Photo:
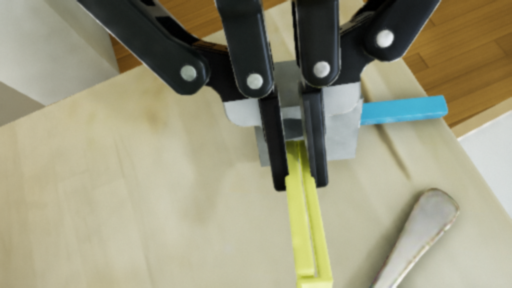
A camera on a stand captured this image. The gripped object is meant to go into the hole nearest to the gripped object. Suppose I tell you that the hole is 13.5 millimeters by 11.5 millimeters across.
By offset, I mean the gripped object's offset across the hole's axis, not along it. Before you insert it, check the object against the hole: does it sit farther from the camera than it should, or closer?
Closer
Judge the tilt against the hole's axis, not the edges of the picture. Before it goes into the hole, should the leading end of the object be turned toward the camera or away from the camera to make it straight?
away
